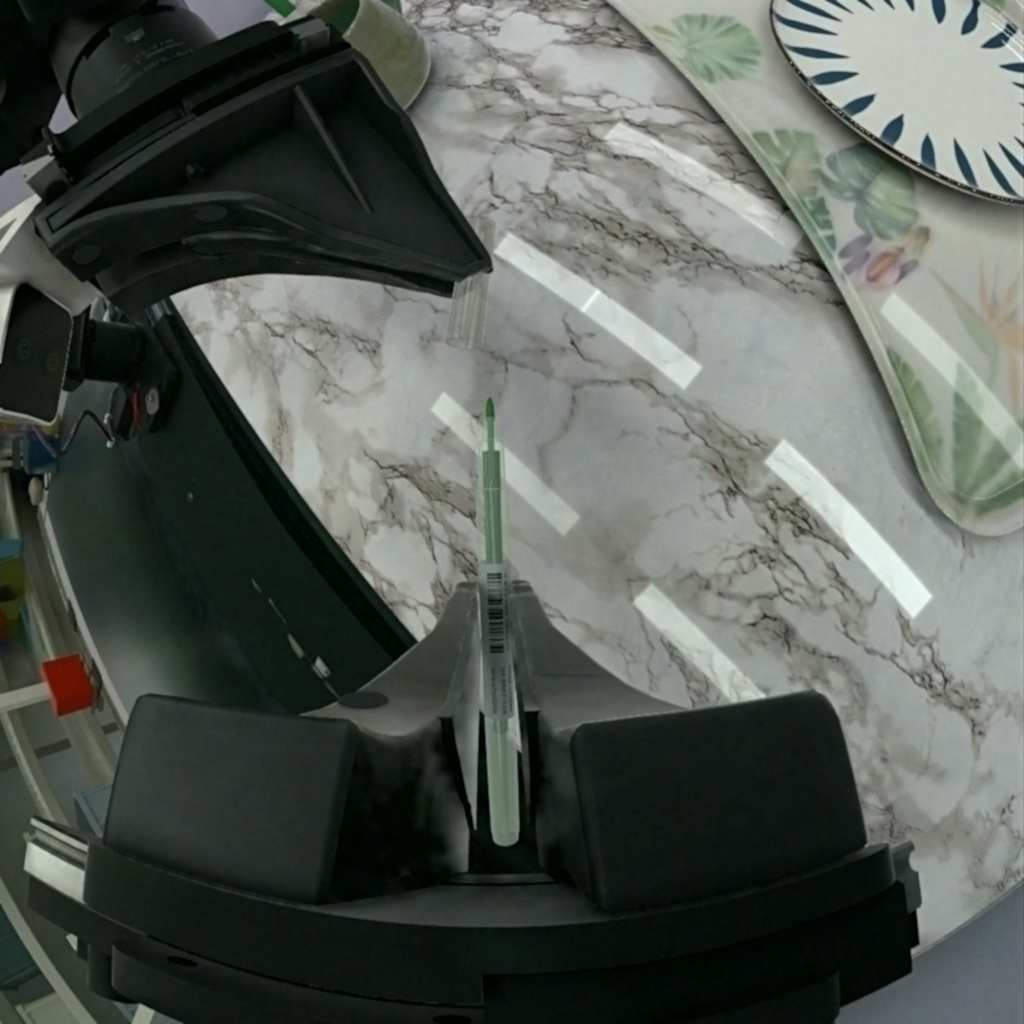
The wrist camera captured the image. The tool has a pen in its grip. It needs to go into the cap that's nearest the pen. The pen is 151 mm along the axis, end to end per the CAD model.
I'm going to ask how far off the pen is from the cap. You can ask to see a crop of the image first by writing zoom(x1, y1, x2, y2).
zoom(390, 290, 560, 460)
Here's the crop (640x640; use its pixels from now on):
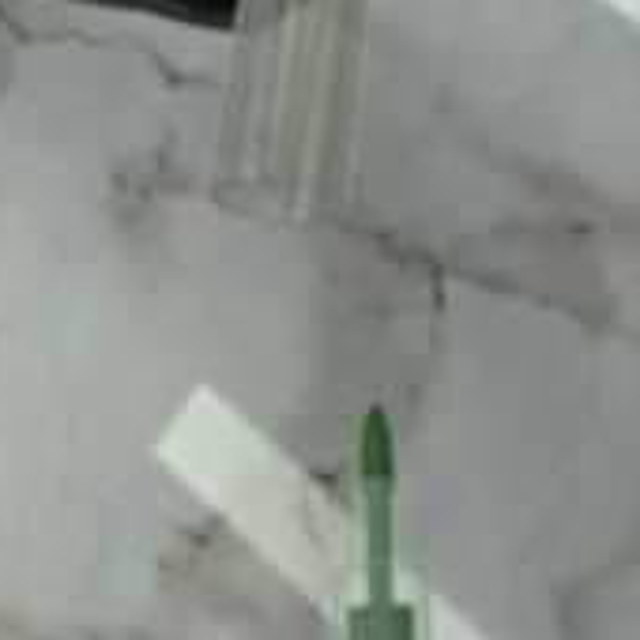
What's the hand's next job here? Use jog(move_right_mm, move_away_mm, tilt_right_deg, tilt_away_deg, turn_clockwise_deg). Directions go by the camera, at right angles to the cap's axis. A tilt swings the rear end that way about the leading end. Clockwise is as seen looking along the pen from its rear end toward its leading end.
jog(-9.3, -8.9, -8, -3, 0)
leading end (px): x=375, y=403
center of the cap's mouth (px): x=276, y=203
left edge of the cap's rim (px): x=219, y=197
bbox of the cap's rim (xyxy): [219, 184, 333, 221]
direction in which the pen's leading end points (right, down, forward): [-0.03, -1.00, -0.06]
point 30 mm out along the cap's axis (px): x=227, y=598
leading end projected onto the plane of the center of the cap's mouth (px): x=393, y=252
